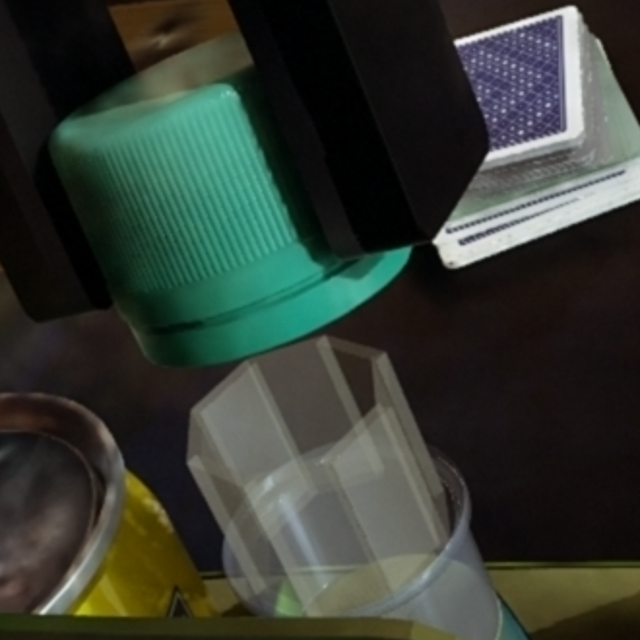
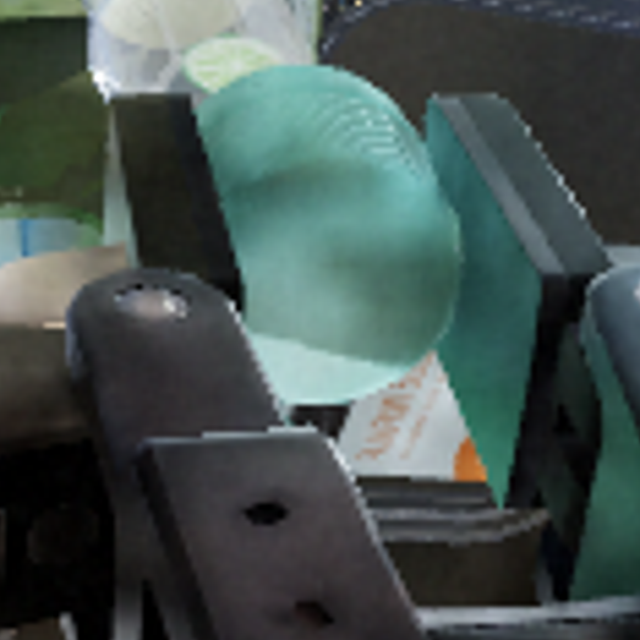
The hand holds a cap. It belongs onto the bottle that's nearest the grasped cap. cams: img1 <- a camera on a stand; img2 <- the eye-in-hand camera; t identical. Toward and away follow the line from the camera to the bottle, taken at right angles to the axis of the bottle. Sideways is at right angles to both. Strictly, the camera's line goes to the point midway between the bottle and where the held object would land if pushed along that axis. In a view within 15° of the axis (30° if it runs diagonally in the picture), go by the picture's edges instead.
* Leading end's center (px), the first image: (275, 295)
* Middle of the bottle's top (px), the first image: (286, 407)
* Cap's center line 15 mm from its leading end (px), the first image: (207, 140)
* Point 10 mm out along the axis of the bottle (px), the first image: (246, 322)
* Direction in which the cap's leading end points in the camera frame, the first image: [0.42, 0.87, 0.26]
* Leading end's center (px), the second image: (290, 182)
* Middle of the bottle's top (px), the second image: (230, 121)
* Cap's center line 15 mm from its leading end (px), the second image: (316, 256)
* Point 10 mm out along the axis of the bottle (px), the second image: (252, 181)
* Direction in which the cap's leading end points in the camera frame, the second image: [-0.02, -0.40, 0.91]
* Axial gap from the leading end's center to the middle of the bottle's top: 12 mm
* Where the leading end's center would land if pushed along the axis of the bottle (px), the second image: (262, 112)
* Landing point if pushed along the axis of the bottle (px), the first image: (321, 397)
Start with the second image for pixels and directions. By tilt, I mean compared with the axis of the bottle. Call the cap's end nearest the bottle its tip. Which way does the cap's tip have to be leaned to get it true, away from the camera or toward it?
Toward
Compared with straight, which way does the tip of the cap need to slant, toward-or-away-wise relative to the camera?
Toward the camera
